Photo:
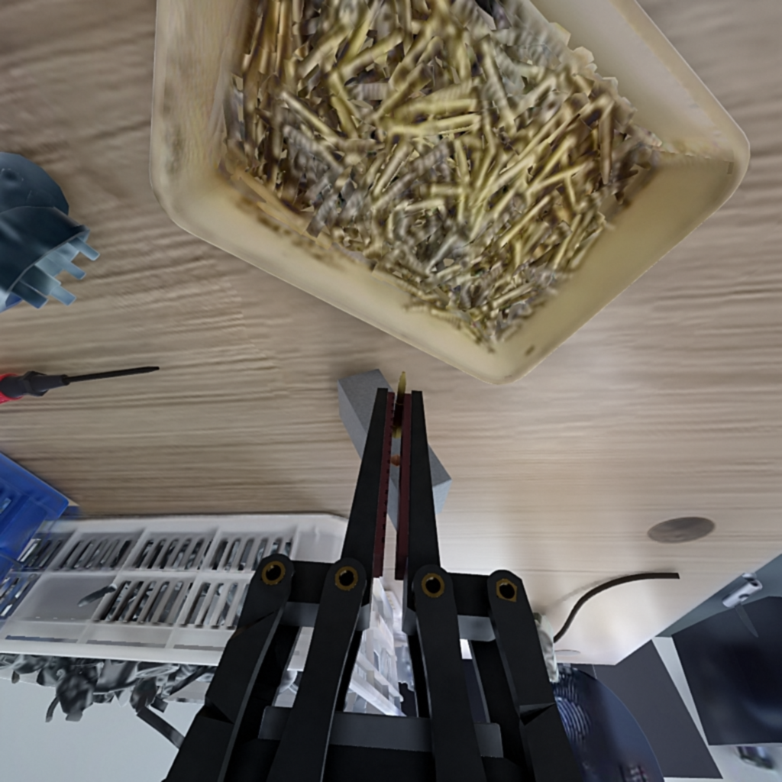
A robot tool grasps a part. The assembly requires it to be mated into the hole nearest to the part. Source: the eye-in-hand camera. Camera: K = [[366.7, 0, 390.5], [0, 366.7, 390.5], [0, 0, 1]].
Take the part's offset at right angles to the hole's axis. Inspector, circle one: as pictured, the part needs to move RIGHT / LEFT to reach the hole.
Right
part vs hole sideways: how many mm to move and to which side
2.1 mm, right
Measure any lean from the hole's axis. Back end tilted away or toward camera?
away
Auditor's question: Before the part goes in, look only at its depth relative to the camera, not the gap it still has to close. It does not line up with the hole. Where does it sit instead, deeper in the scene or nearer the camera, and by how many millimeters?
Nearer the camera, 7.3 mm
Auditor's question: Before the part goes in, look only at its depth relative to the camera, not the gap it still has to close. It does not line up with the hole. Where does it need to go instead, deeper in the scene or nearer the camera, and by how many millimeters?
Deeper in the scene, 7.3 mm
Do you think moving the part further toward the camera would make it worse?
Yes
